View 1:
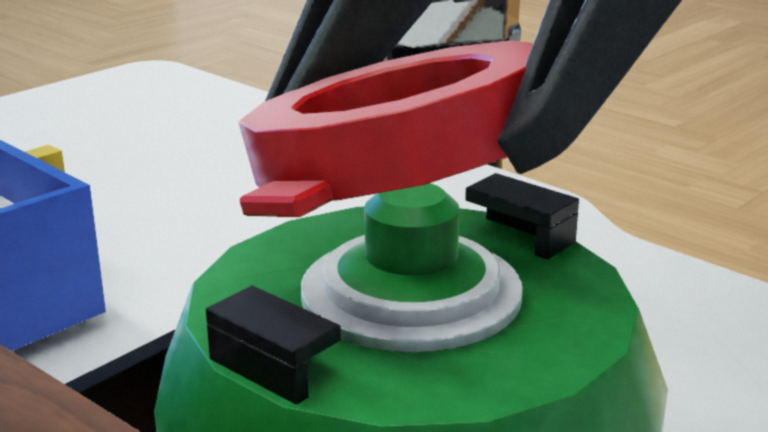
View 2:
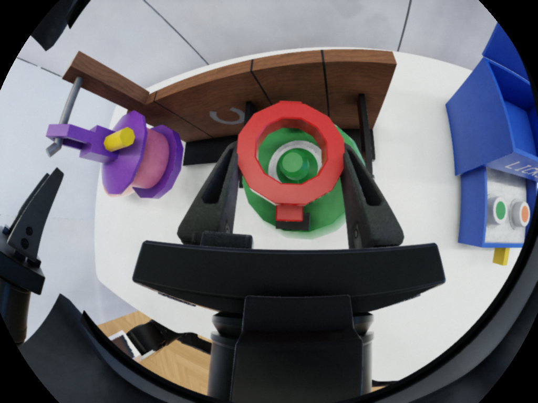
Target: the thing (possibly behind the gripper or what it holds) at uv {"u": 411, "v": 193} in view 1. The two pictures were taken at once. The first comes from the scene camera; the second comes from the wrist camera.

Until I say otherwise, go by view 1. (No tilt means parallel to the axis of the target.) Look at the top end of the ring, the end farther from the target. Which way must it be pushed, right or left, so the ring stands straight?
Right

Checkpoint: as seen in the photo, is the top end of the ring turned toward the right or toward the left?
left

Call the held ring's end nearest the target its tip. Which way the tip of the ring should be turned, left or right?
It should be turned to the left.

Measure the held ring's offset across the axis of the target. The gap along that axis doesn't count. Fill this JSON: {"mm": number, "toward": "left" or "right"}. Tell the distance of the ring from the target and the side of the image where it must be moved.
{"mm": 0.8, "toward": "right"}

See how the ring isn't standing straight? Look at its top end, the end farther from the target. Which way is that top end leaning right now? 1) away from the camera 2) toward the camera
1

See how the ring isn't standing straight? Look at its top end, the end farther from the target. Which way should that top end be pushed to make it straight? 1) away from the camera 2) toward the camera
2
